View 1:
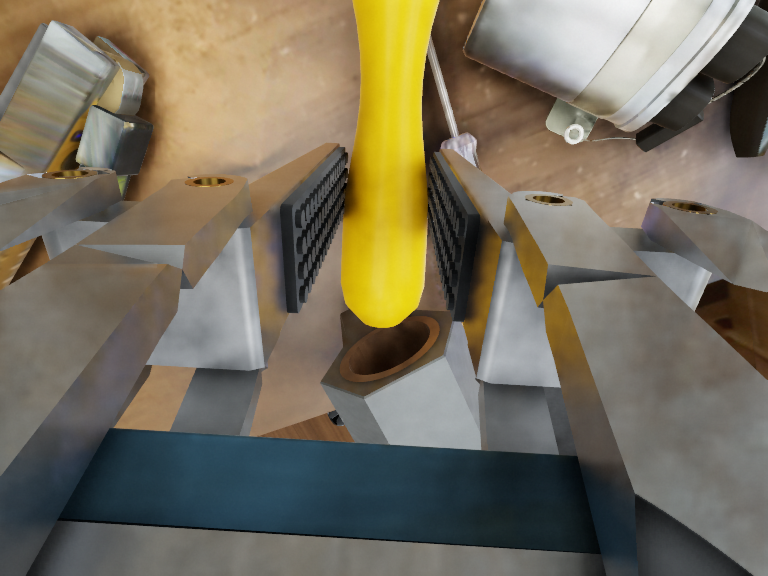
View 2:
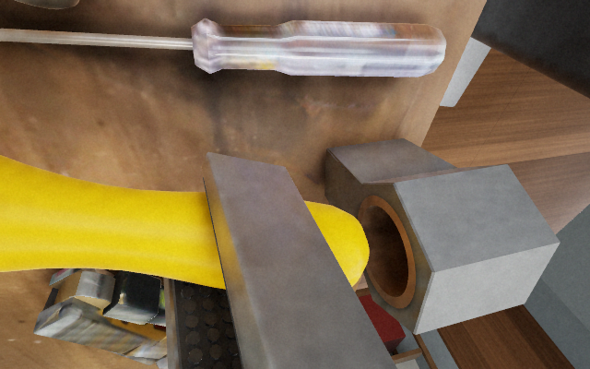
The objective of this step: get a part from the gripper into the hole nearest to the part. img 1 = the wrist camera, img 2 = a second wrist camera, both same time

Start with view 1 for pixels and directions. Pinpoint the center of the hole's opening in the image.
x=388, y=346
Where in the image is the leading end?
x=381, y=319
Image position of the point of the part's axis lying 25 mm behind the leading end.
x=383, y=251
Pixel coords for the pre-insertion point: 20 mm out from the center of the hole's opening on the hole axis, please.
x=364, y=299
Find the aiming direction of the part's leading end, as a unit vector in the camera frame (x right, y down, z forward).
[-0.03, 0.93, 0.36]
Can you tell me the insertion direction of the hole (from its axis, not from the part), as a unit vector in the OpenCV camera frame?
[0.42, 0.86, 0.31]
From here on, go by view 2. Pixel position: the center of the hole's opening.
x=381, y=250
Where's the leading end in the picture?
x=354, y=251
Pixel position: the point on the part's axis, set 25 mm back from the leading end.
x=293, y=246
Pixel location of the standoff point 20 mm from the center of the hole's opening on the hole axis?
x=328, y=261
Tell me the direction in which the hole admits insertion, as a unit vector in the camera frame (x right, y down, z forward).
[0.97, -0.15, 0.21]
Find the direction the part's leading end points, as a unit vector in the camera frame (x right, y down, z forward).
[0.85, 0.18, 0.50]
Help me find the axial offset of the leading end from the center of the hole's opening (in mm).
10.6
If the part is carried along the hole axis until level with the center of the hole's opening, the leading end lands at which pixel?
x=382, y=245
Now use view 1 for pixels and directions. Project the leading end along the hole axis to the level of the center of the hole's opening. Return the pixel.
x=393, y=343
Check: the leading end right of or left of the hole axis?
right
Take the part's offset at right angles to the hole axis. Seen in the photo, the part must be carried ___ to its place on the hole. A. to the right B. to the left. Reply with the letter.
B
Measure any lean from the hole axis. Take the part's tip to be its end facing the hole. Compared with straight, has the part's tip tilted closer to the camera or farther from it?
Farther from the camera.
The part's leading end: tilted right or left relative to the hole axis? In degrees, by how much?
25.6° left
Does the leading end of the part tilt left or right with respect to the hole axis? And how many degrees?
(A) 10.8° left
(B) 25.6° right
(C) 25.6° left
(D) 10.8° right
C
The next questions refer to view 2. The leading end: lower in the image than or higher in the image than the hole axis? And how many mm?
1.4 mm higher
